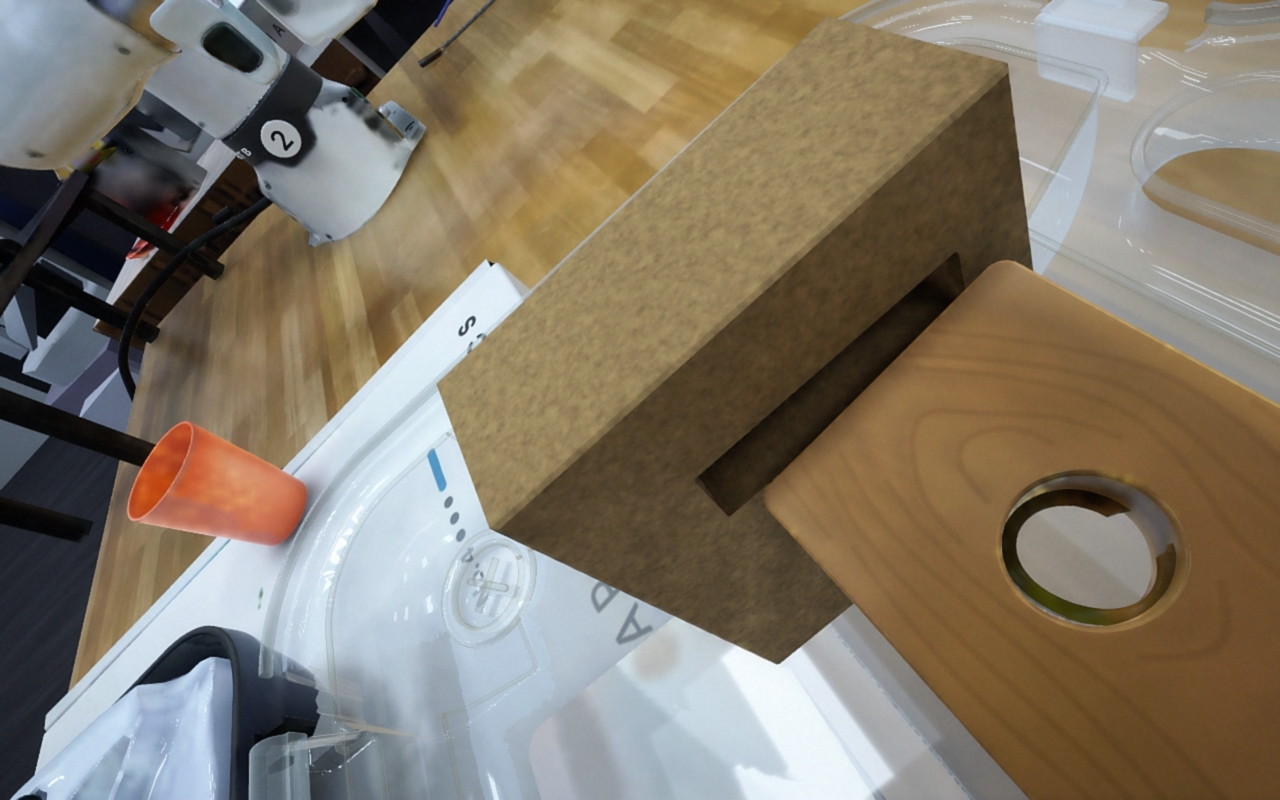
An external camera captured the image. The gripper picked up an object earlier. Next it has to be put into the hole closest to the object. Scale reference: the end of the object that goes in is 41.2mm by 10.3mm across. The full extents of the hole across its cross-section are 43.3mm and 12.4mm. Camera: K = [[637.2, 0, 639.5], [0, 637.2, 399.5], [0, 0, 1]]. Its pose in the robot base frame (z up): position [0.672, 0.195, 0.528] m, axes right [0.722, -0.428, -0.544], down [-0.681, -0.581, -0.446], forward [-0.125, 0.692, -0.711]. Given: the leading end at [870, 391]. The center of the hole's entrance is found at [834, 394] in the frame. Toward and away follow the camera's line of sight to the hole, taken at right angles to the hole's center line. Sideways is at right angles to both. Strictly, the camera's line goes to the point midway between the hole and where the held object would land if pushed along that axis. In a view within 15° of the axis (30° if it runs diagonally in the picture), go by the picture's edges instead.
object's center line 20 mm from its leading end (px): [1008, 502]
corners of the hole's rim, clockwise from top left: [688, 484], [957, 250], [972, 308], [729, 517]
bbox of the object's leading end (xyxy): [757, 258, 991, 508]
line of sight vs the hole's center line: 57.2°
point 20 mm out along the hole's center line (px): [951, 499]
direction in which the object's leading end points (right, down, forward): [-0.54, -0.61, 0.59]
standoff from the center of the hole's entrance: 3.1 mm
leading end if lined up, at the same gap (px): [849, 407]
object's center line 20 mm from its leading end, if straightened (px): [999, 500]
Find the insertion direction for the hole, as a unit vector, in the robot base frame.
[0.00, 1.00, 0.00]
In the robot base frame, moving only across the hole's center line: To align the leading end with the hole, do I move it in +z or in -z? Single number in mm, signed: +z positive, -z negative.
0.4
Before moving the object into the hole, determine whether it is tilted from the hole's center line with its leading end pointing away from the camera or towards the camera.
towards
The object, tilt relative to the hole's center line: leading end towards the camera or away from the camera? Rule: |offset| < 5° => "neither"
towards
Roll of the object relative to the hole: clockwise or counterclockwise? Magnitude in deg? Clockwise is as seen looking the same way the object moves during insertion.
5.1° counterclockwise
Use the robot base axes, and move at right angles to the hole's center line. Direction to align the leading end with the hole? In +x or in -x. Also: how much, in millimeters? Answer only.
3.3 mm -x
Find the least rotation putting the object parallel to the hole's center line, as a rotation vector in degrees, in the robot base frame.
[-8, 0, -3]
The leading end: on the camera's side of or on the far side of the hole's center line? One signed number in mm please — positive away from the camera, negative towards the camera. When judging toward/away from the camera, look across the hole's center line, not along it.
0.8
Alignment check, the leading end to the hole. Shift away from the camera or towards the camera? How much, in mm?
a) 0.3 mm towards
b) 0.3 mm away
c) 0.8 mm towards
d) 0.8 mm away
c
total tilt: 8.8°
